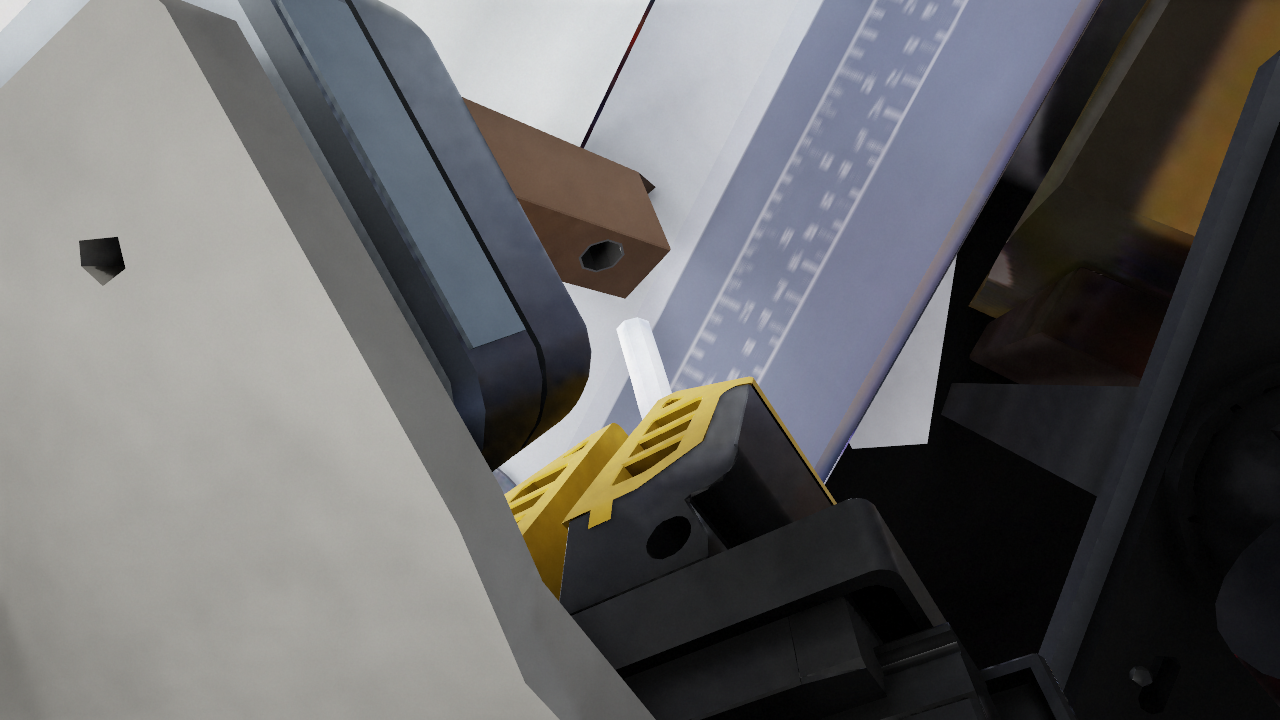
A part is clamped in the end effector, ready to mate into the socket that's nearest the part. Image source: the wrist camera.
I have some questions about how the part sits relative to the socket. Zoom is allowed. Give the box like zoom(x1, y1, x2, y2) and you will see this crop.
zoom(470, 160, 760, 450)
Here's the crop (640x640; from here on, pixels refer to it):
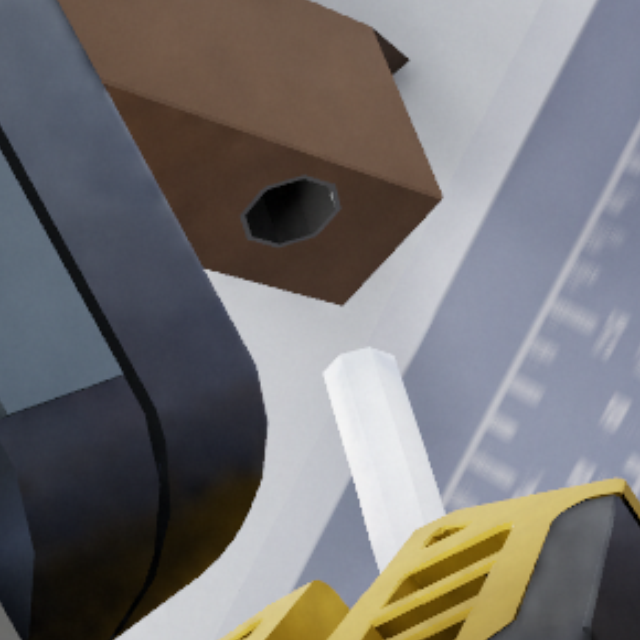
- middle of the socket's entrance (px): [291, 212]
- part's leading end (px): [360, 372]
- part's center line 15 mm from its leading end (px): [389, 481]
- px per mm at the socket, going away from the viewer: 5.4
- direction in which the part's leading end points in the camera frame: [-0.20, -0.78, 0.60]
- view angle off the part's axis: 51°
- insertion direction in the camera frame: [-0.28, -0.80, 0.52]
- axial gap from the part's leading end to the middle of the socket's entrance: 29 mm
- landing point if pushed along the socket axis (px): [292, 181]
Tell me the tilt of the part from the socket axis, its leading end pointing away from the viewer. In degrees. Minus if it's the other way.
5
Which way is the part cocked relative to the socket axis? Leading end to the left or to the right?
right
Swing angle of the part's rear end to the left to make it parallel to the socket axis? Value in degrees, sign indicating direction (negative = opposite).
-4
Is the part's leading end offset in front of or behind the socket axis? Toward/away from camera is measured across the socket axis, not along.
in front
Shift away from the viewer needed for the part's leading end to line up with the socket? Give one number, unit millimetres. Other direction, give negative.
5
